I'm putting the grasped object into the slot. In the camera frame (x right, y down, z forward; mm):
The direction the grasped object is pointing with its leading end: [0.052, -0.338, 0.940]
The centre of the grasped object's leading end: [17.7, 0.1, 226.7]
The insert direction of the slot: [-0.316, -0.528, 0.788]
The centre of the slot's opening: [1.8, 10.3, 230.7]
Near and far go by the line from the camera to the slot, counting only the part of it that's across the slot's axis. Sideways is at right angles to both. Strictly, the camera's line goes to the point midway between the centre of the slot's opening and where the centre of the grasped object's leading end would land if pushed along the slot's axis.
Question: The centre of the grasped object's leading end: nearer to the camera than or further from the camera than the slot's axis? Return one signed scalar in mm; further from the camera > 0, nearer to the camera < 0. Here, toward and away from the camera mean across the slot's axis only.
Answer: -2.2

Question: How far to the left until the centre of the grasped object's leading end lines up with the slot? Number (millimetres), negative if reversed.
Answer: 19.0

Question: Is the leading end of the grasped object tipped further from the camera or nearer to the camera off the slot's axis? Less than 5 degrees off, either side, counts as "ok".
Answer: Further

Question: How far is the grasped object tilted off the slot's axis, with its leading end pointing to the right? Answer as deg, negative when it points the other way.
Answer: 12
